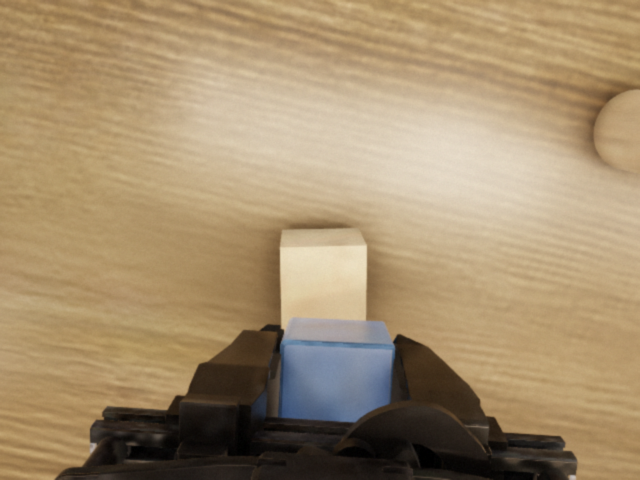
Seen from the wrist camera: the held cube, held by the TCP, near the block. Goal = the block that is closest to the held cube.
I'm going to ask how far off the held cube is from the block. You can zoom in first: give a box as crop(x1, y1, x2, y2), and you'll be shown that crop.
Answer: crop(130, 130, 480, 480)
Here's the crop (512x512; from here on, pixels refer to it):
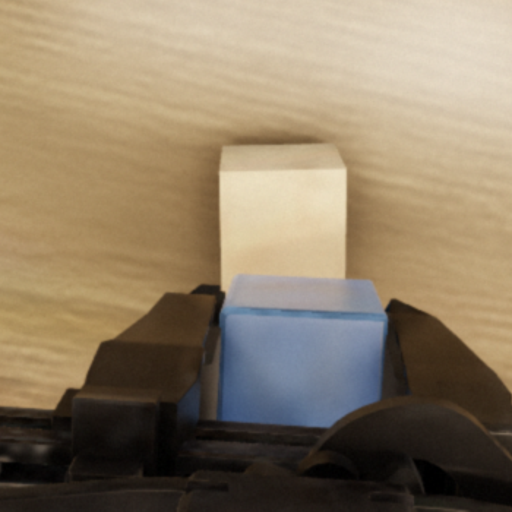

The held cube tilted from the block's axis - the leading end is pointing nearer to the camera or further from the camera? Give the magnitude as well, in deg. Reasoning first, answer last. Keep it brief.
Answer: If it were straight, the held cube would be seen about 25° from end-on
It's seen about 16° from end-on
Its back end leans 25 - 16 = 9° nearer to the camera, so its leading end points further from the camera
So: Further, 9 deg

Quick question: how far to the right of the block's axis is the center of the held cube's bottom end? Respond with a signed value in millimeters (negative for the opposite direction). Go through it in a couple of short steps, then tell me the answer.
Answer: Leading end at [299, 347], block at [283, 295]
Gap along the axis ≈ 27.3 mm
Pushed straight on, it lands at [292, 297]
Its miss has a component of 8.1 px to the right
Scale that way ≈ 4.2 px/mm
Offset = 8.1 / 4.2 = 1.9 mm
So: 1.9

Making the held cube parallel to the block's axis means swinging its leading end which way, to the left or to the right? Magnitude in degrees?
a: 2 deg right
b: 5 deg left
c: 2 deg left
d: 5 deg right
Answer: c

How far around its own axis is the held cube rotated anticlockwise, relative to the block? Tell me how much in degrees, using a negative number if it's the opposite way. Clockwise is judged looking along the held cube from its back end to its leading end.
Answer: -3

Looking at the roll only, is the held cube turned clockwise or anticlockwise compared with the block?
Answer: Clockwise

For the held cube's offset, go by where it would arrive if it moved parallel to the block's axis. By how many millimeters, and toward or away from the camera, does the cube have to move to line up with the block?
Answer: 0.7 mm toward the camera.

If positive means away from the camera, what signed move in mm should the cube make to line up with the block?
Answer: -0.7 mm

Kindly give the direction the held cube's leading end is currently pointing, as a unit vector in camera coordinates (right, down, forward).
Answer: [0.02, -0.07, 1.00]
